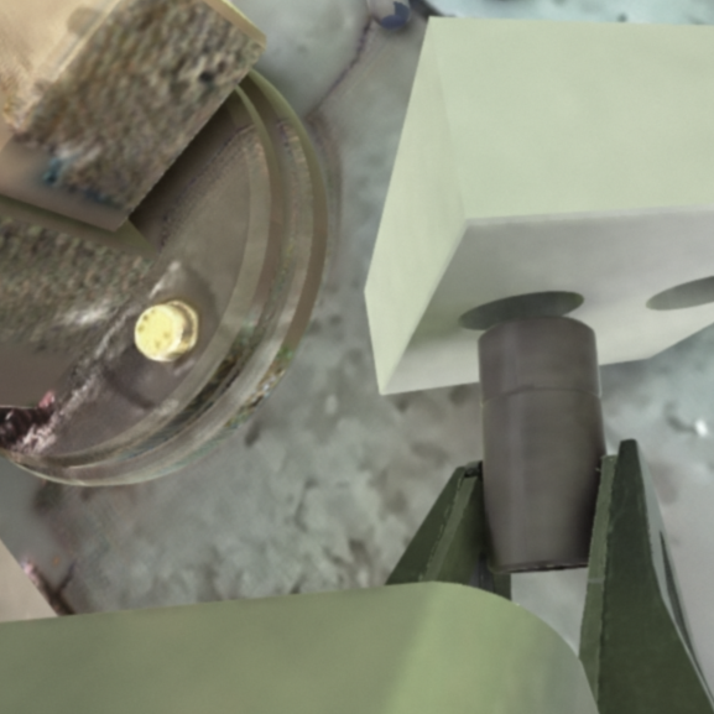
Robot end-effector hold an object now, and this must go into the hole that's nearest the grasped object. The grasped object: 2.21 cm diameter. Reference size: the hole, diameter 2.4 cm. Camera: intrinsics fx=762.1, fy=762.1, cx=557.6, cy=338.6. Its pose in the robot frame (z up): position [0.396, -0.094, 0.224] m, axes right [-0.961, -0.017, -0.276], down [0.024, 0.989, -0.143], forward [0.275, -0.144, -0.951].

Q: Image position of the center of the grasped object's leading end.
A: (536, 334)

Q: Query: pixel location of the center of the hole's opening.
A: (521, 311)

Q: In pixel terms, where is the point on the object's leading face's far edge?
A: (538, 353)

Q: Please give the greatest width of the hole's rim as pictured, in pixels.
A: 130

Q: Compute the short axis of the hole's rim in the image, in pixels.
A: 32

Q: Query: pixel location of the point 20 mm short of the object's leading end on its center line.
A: (543, 439)

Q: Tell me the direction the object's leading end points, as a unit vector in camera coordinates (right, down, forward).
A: [-0.08, -0.94, 0.33]

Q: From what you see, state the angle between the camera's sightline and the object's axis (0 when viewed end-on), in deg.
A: 70

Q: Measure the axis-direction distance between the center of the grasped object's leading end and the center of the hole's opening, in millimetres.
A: 4.3

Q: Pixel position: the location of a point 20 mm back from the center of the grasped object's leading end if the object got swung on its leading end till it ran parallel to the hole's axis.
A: (556, 439)

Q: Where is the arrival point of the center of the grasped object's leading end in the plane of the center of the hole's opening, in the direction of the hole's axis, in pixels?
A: (532, 312)

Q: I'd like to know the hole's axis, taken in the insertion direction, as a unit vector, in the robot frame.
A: [0.22, -0.98, 0.00]

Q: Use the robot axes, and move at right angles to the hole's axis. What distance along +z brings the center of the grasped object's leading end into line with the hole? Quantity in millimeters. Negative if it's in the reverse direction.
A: +2.8

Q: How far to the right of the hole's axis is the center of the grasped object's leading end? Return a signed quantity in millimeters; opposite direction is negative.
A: +2.0

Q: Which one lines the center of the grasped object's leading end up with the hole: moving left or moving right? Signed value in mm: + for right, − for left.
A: -2.0

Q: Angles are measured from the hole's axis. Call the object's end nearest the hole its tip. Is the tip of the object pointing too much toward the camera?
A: No

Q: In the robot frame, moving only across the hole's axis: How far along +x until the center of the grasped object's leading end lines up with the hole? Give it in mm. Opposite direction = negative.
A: +1.2

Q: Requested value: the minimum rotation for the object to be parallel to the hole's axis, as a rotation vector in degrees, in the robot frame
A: [-9, -2, 4]

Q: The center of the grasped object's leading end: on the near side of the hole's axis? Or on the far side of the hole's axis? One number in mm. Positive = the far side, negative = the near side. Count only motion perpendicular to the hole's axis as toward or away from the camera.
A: +2.4
